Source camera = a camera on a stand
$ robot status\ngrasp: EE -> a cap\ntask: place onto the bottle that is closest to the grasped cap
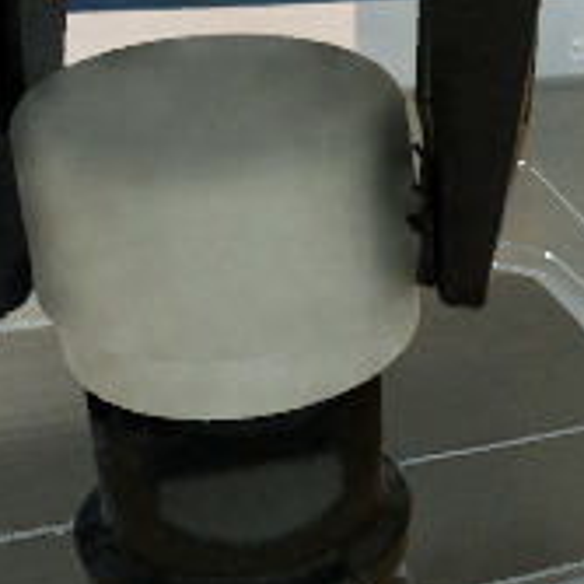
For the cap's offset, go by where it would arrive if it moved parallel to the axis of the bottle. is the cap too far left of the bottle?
no

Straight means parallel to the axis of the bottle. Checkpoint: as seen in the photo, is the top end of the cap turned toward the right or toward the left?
left

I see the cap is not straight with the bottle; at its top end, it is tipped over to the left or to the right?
It is tipped to the left.

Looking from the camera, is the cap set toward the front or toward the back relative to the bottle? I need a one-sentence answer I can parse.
It is set toward the back.

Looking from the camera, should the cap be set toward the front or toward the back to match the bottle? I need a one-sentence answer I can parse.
It should be set toward the front.
